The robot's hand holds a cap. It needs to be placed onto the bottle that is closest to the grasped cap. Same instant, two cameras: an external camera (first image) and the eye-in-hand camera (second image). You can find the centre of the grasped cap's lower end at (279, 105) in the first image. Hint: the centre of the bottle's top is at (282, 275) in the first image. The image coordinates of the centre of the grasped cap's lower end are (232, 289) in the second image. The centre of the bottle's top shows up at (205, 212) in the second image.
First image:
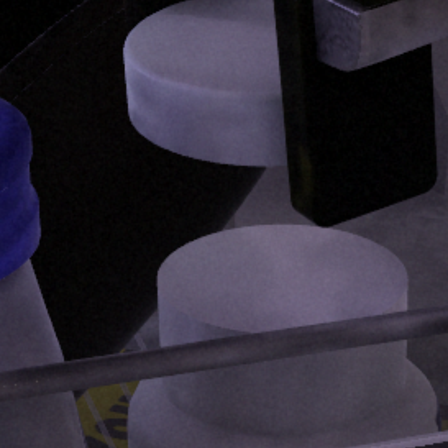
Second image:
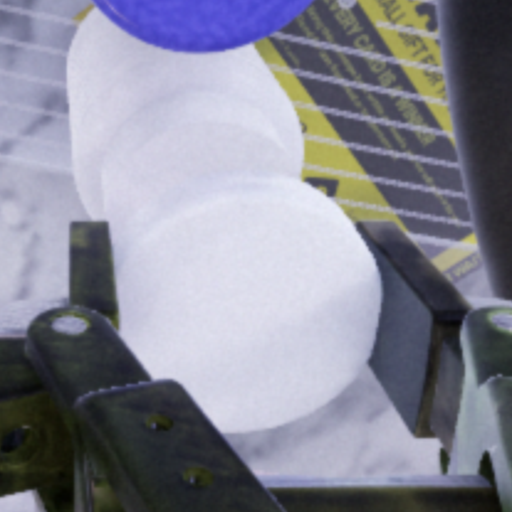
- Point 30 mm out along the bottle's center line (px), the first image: (281, 102)
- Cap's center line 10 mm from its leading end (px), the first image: (277, 44)
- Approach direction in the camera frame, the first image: [0.00, 0.90, 0.43]
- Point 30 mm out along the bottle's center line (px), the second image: (232, 292)
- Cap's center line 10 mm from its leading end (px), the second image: (242, 319)
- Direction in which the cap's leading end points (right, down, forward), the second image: [-0.02, -0.43, 0.90]
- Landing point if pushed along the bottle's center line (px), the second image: (205, 210)
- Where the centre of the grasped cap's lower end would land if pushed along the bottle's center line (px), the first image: (279, 276)

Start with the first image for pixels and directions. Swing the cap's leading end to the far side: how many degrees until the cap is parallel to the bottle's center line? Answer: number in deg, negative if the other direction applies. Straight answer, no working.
-2

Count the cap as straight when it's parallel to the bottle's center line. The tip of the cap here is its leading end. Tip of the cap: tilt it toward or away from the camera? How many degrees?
Toward, 2°

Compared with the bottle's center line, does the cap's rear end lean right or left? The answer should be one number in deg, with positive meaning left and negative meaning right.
+1
